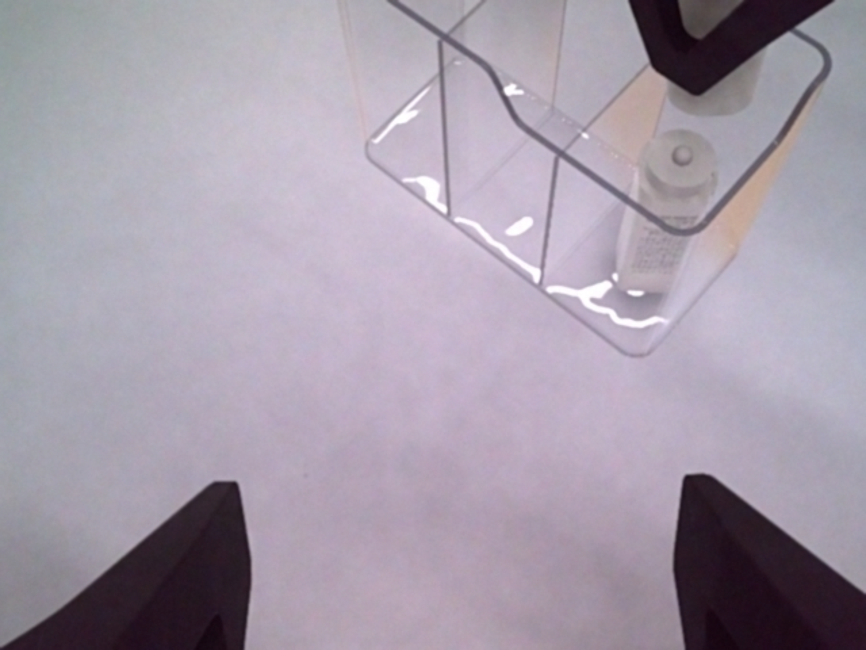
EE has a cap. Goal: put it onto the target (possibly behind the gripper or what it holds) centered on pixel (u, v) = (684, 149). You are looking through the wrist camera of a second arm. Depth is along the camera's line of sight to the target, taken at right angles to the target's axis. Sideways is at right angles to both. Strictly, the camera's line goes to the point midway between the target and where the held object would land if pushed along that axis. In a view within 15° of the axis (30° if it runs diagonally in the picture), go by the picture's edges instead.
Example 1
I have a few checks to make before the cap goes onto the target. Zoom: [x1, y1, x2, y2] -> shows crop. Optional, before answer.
[580, 0, 830, 250]
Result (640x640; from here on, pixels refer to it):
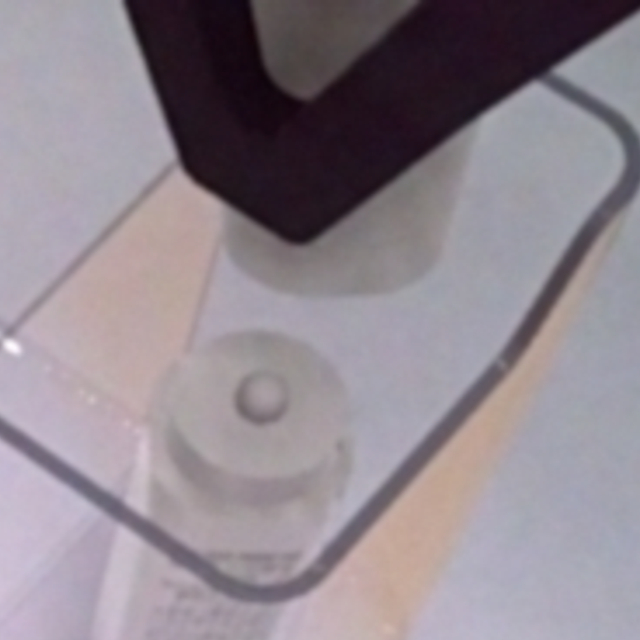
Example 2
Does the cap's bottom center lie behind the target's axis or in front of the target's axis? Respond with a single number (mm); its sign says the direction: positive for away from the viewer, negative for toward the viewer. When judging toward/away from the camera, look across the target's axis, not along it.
7
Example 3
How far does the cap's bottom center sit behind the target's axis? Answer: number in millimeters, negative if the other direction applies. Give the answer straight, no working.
7
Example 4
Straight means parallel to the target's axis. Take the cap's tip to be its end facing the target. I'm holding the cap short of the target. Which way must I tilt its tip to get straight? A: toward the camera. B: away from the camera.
B
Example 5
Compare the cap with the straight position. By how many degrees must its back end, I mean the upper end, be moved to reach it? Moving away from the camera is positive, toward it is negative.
-3°
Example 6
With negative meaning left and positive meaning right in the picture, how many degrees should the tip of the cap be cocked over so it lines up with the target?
-6°
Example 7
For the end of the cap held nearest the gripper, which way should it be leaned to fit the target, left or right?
right
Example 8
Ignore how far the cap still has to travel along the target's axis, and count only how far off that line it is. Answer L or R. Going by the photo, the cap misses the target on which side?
R
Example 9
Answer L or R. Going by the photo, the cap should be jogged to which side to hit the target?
L
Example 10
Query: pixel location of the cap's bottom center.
[332, 210]
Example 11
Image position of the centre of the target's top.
[267, 382]
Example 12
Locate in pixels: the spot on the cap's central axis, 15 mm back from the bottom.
[352, 103]
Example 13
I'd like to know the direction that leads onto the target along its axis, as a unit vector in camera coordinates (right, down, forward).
[0.03, 0.40, 0.91]
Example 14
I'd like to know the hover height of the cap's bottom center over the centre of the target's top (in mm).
22
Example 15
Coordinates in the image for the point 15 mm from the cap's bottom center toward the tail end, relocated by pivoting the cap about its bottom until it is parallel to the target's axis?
[365, 113]
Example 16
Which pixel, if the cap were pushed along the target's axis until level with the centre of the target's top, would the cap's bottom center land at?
[290, 333]
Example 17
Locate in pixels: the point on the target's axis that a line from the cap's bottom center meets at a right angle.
[307, 262]
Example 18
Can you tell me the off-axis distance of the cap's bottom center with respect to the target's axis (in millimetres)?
7
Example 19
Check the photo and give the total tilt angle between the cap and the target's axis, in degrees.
6
